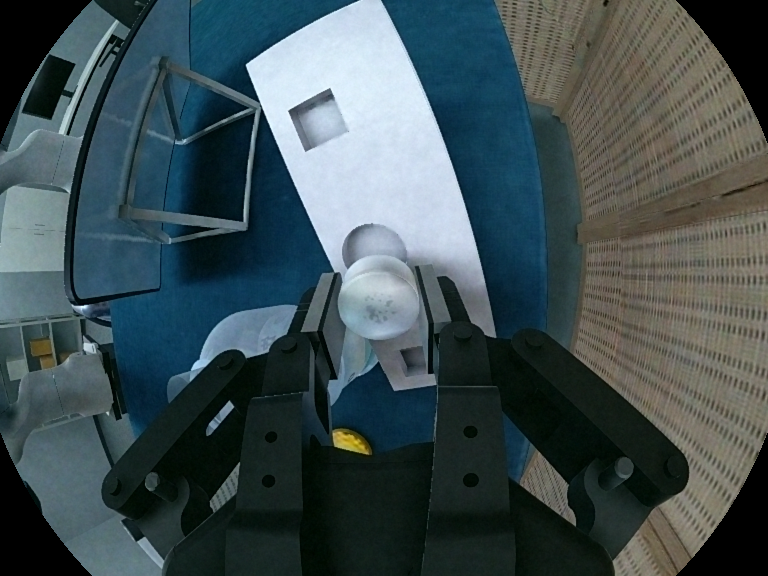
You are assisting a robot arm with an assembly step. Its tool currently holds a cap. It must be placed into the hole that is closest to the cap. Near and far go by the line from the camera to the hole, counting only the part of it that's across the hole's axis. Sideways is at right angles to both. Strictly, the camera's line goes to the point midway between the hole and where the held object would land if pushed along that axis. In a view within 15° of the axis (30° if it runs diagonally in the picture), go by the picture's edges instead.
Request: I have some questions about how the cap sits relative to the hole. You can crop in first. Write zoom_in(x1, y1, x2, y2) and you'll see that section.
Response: zoom_in(310, 190, 470, 350)
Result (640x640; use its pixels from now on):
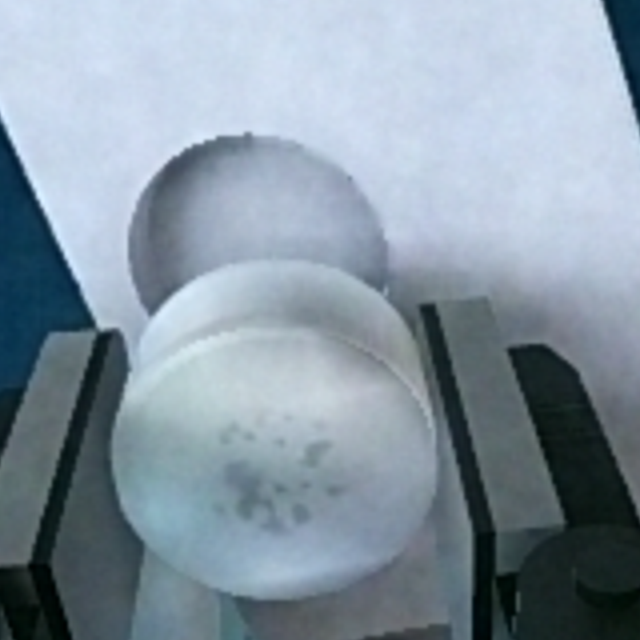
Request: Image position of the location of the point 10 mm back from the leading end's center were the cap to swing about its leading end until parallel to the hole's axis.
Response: (257, 446)
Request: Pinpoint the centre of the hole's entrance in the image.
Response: (255, 262)
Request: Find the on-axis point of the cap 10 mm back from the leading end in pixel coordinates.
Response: (275, 446)
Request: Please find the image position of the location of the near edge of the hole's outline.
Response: (308, 147)
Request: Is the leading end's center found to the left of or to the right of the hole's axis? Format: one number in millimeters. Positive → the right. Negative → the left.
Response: 8.4
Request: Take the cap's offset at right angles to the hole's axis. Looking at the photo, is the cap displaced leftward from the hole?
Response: No
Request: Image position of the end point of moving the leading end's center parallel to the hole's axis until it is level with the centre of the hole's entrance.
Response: (317, 294)
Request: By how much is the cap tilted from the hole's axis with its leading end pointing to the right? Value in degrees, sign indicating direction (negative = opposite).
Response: -9
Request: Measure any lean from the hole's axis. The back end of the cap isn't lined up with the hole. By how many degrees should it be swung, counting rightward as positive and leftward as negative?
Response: -9°
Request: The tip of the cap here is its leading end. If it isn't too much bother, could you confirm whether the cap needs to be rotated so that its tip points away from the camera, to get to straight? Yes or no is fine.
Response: No
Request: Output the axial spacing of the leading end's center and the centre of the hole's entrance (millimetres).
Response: 25.7
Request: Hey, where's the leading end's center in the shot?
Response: (277, 395)
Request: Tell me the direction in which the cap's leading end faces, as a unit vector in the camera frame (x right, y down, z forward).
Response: [0.01, -0.48, 0.88]
